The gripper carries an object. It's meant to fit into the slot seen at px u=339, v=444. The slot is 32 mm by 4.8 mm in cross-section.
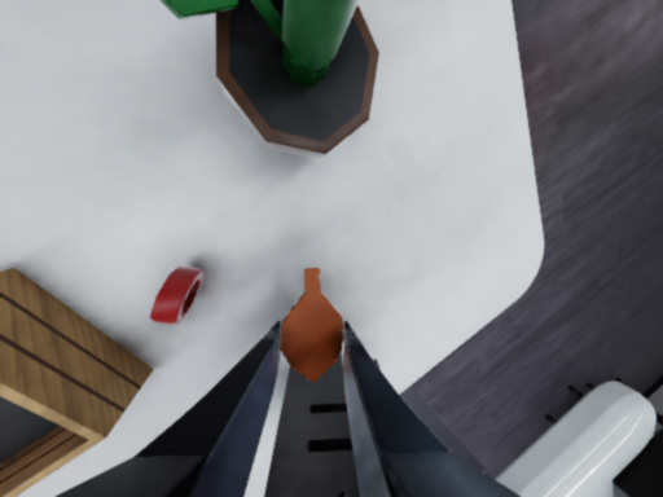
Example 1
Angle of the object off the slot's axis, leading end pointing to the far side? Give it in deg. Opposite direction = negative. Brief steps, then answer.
If it were straight, the object would be seen about 40° from end-on
It's seen about 54° from end-on
Its tail end leans 54 - 40 = 14° to the far side, so its leading end points to the near side
=> -14
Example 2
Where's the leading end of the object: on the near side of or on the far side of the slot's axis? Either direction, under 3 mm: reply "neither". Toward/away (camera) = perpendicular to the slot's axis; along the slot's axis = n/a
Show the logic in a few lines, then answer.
Leading end at (313,380), slot at (339,444)
Gap along the axis ≈ 28.3 mm
Pushed straight in, it lands at (315,420)
Its miss has a component of 25.0 px to the far side
Scale that way ≈ 2.27 px/mm
Offset = 25.0 / 2.27 = 11.0 mm
=> Far side
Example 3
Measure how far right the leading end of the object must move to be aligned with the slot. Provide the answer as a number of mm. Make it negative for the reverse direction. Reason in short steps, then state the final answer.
Leading end at (313,380), slot at (339,444)
Gap along the axis ≈ 28.3 mm
Pushed straight in, it lands at (315,420)
Its miss has a component of 24.2 px left
Scale that way ≈ 1.92 px/mm
Offset = 24.2 / 1.92 = 12.6 mm
=> 12.6
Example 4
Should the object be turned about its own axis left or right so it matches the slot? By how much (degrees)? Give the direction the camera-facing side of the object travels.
6° left
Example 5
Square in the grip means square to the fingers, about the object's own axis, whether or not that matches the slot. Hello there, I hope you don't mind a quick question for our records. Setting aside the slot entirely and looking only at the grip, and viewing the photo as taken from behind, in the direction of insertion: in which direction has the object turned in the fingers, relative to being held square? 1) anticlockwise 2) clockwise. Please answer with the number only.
1
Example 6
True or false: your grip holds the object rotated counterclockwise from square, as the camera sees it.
True
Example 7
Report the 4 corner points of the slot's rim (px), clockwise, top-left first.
(307,440), (370,436), (373,448), (306,452)
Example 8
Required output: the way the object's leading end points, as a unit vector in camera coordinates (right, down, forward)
[0.01, 1.00, 0.02]
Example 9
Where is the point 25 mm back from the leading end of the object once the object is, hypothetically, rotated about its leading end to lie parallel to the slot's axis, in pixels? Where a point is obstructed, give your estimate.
(311,339)
